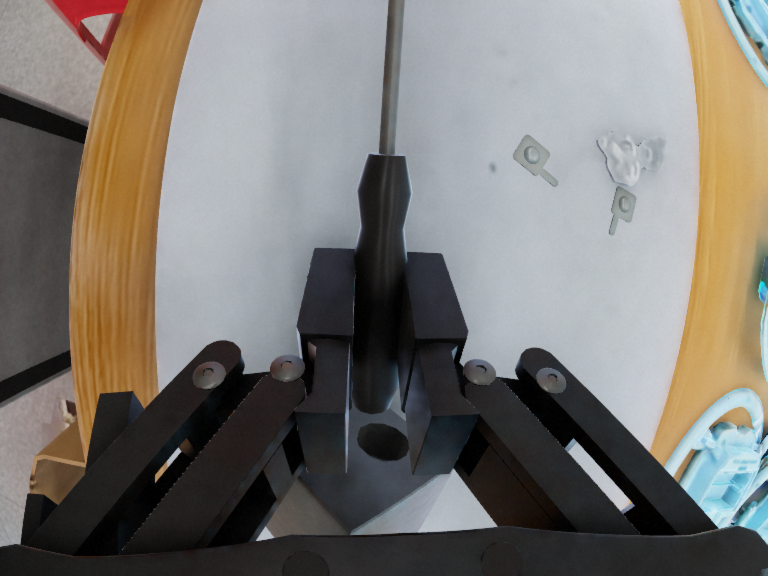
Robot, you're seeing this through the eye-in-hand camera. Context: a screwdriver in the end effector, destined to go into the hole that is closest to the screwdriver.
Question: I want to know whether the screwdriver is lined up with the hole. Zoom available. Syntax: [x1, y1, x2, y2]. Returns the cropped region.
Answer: [240, 200, 530, 490]
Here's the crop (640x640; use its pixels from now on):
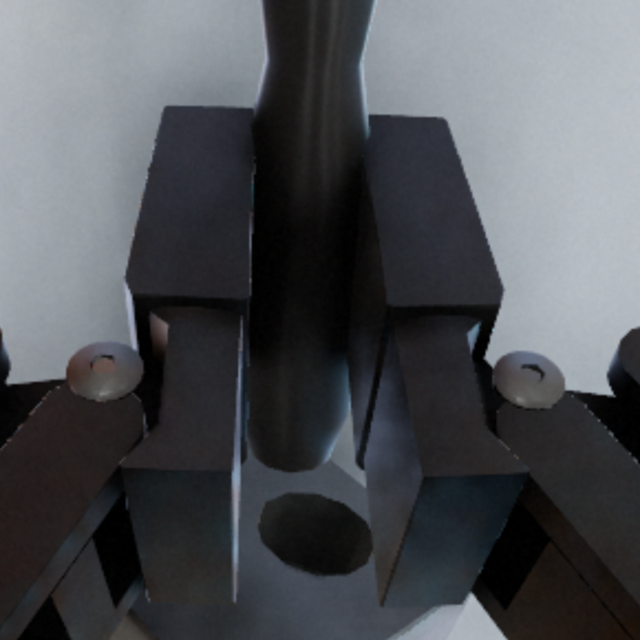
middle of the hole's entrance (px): (316, 532)
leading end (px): (290, 452)
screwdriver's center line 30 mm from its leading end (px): (308, 158)
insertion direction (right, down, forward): [-0.25, 0.91, 0.33]
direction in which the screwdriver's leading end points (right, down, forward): [-0.06, 0.91, 0.42]
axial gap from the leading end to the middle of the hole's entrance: 11.0 mm
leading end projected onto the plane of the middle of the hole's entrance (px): (265, 532)

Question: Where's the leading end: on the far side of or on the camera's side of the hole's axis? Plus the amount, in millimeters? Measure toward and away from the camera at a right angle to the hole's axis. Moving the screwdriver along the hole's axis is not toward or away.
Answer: camera's side, 2.6 mm

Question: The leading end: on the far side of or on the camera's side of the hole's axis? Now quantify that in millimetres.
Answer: camera's side, 2.6 mm

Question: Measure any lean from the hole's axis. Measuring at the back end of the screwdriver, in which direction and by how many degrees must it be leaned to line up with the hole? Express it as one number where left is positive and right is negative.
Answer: -10°

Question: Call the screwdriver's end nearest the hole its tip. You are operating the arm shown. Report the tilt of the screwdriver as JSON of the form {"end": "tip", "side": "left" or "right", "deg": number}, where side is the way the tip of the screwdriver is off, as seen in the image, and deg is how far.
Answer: {"end": "tip", "side": "right", "deg": 10}

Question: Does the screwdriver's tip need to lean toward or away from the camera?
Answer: It needs to lean toward the camera.

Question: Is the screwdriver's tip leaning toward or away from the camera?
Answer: It's leaning away from the camera.
